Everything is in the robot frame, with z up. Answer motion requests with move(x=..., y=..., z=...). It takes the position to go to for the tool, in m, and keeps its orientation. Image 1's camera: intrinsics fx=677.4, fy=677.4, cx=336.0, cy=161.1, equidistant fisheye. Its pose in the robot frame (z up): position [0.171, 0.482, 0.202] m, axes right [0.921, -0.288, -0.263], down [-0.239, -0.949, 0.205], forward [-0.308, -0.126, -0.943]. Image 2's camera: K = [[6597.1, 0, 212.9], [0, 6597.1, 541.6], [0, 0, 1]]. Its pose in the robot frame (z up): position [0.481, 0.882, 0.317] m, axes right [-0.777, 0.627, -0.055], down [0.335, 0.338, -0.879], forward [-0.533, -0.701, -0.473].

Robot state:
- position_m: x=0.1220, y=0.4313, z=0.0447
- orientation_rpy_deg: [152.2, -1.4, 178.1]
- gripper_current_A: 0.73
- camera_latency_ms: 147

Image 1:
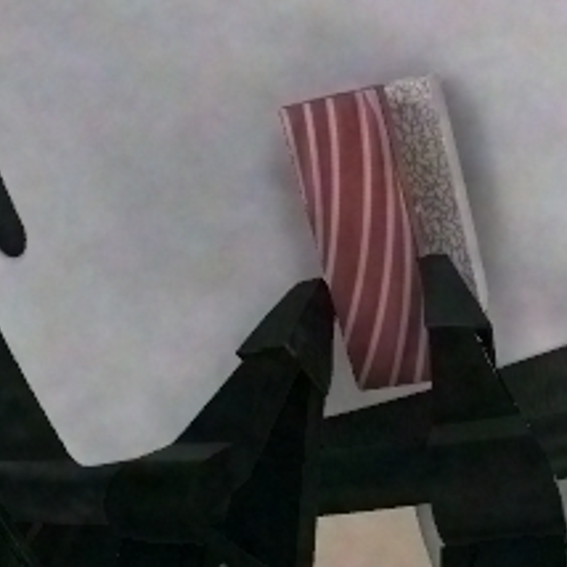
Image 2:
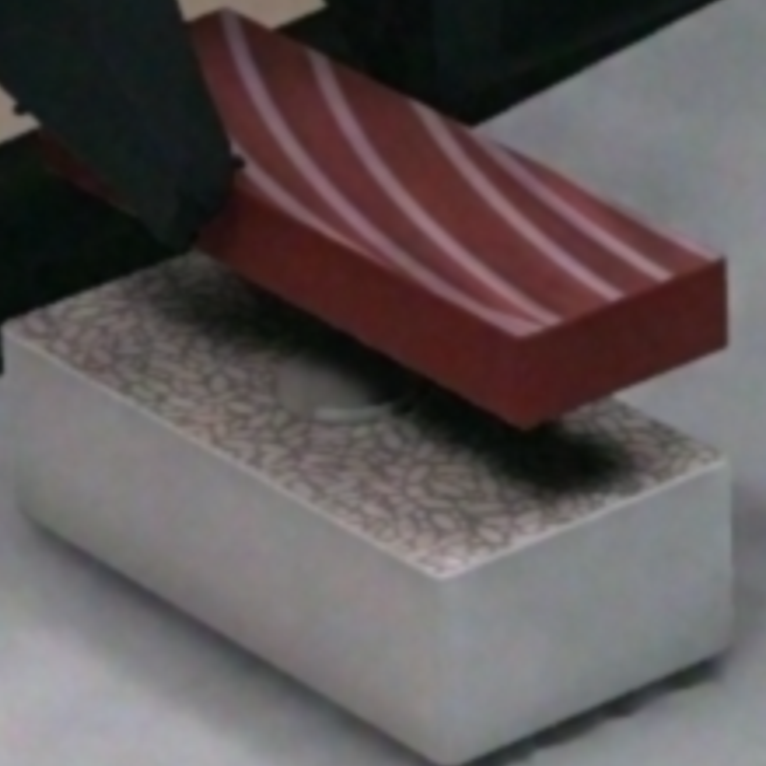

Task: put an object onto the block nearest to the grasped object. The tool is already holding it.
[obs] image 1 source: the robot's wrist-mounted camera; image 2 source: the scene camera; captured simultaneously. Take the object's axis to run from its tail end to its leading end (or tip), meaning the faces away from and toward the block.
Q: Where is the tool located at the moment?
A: x=0.1220, y=0.4313, z=0.0447
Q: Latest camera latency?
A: 147 ms
